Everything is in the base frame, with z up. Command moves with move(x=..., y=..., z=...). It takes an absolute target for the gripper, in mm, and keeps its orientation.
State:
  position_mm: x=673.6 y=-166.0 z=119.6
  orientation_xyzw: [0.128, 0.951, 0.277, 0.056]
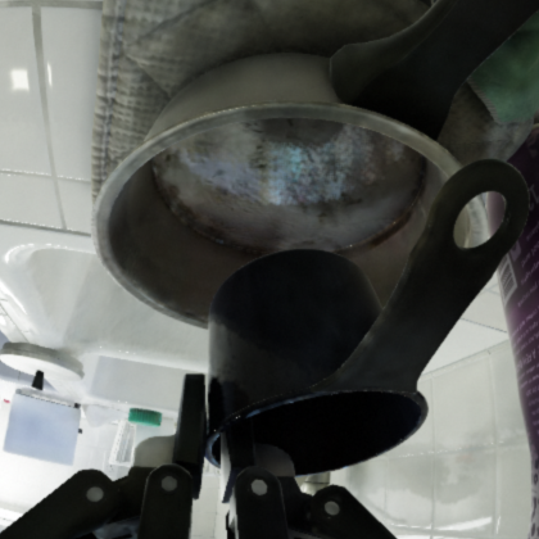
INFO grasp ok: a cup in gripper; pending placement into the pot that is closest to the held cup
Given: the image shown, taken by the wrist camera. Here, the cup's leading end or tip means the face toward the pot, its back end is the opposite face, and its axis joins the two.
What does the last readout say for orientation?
[0.128, 0.951, 0.277, 0.056]

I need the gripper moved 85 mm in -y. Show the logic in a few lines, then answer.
Now at x=673.6 y=-166.0 z=119.6
Move by x=0.0 y=-85.0 z=0.0
x: 673.6 + 0.0 = 673.6
y: -166.0 - 85.0 = -251.0
z: 119.6 + 0.0 = 119.6
So: move(x=673.6, y=-251.0, z=119.6)
